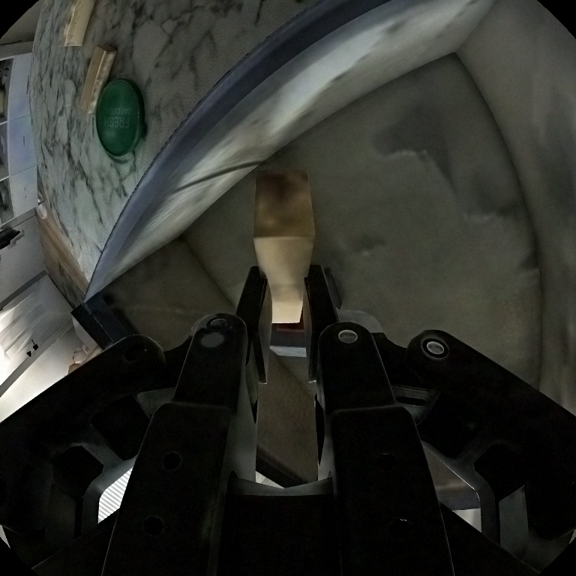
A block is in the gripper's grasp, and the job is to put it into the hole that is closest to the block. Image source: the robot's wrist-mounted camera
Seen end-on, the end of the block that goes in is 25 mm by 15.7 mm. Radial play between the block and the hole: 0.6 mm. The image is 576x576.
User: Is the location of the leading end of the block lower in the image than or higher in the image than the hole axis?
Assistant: Lower

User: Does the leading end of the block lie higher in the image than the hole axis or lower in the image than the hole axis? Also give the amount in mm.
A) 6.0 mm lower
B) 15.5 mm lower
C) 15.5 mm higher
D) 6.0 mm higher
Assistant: A

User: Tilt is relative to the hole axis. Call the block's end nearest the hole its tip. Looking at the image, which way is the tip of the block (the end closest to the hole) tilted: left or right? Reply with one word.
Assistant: left

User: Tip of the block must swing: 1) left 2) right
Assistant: 2

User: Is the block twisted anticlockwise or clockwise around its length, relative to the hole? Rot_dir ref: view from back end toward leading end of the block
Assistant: Anticlockwise

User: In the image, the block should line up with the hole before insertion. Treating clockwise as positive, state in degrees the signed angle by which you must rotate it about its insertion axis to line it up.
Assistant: +9.5°

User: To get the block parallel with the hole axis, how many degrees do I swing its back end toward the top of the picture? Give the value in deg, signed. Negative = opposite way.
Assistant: 6.1

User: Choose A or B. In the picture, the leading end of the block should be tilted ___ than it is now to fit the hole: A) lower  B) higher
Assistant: A

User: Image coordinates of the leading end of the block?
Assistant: (283, 300)

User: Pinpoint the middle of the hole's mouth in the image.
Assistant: (294, 308)

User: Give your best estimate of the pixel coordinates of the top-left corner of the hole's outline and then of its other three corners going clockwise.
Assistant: (284, 289), (310, 289), (305, 329), (278, 328)

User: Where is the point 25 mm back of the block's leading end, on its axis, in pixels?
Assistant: (282, 279)

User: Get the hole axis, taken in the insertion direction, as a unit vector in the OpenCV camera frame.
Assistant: [0.29, 0.47, 0.83]

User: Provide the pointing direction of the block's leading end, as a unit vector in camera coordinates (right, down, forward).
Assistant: [0.01, 0.40, 0.92]

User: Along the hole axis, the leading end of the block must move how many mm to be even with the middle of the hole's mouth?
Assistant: 23.5 mm

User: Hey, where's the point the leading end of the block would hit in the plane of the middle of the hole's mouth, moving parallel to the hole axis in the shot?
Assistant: (295, 317)

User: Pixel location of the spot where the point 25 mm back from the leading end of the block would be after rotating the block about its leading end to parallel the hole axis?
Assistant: (266, 275)
